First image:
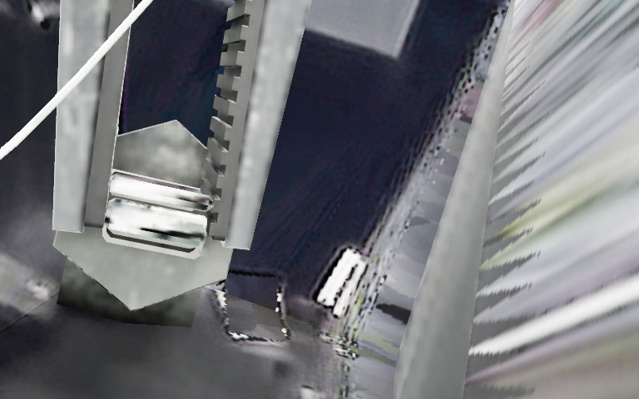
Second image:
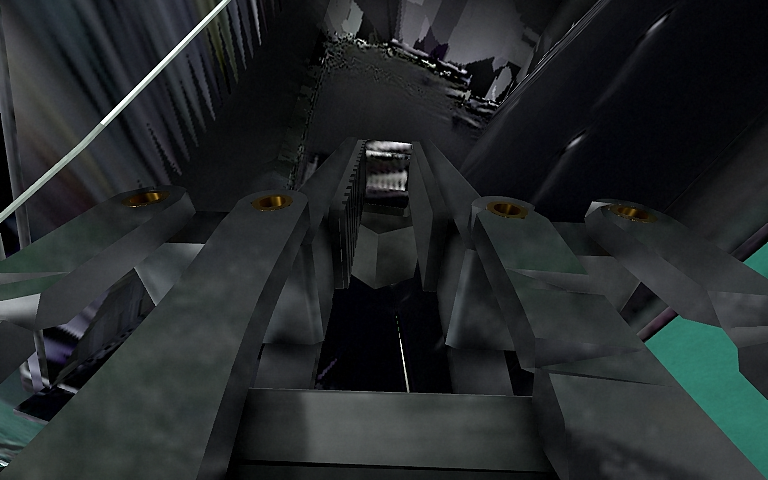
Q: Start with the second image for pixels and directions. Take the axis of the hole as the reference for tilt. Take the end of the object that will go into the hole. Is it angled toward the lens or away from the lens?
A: Away from the lens

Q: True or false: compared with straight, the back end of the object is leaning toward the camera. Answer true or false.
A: true

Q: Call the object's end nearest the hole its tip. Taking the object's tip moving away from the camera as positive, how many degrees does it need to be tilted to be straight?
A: -6°
